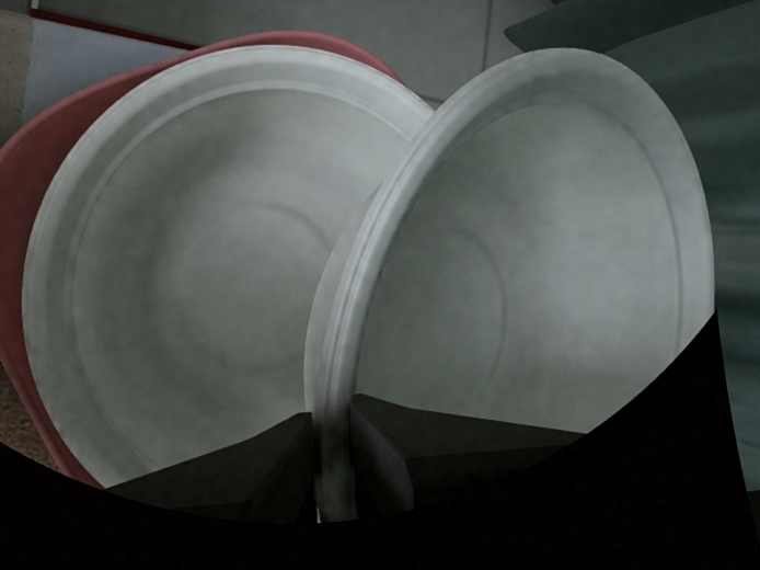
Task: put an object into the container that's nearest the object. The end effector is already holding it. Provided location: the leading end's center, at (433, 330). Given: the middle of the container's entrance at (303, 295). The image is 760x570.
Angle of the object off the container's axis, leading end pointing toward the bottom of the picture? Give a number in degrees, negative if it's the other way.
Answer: -2
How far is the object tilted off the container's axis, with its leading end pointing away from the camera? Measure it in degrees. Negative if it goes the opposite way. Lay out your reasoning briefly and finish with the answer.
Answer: Leading end at (433, 330)
30 mm back along its center line: (525, 354)
If it were straight, that would be at (496, 344)
The difference has a component of 34.2 px further from the camera
At about 3.61 px/mm, that's 34.2 / 3.61 = 9.5 mm
Its back end leans asin(9.5 / 30) = 18° that way, so its leading end points nearer to the camera
Answer: -18
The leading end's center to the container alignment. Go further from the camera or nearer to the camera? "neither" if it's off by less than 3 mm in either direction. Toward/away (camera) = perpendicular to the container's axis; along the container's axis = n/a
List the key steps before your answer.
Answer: Leading end at (433, 330), container at (303, 295)
Gap along the axis ≈ 26.7 mm
Pushed straight in, it lands at (390, 320)
Its miss has a component of 89.6 px further from the camera
Scale that way ≈ 3.27 px/mm
Offset = 89.6 / 3.27 = 27.4 mm
Answer: Nearer
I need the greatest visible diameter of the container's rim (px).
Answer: 469 px
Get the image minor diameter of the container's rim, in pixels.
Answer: 448 px
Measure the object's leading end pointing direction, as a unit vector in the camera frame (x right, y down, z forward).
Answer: [-0.70, -0.12, 0.70]
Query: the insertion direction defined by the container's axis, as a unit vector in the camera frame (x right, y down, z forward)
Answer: [-0.46, -0.01, 0.89]
